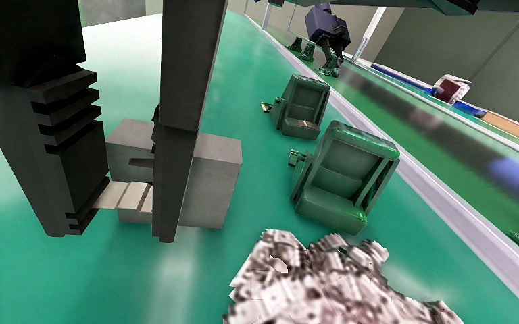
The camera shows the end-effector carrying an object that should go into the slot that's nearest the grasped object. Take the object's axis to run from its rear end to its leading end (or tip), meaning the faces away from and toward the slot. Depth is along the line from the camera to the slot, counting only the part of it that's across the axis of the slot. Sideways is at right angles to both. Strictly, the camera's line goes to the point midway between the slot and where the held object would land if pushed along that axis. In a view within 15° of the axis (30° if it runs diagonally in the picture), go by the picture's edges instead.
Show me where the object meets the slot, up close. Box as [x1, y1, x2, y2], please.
[60, 120, 210, 270]
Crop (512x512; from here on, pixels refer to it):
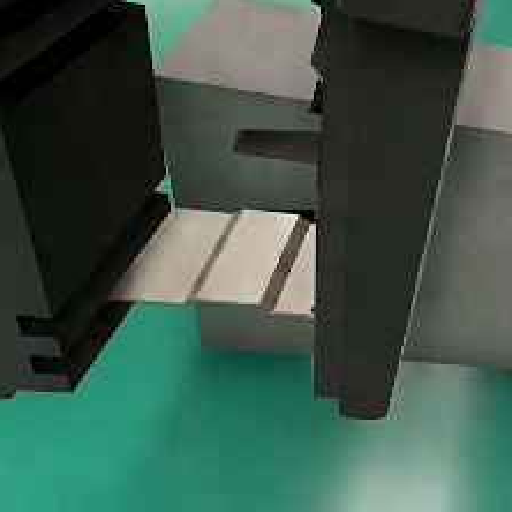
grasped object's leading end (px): [264, 222]
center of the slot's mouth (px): [328, 150]
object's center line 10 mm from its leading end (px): [220, 310]
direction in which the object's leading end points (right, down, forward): [-0.11, -0.63, 0.77]
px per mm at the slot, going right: 10.2
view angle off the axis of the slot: 43 degrees
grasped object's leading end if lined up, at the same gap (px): [292, 229]
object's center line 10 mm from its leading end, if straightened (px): [220, 309]
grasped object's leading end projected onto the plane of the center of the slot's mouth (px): [304, 143]
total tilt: 1 degree
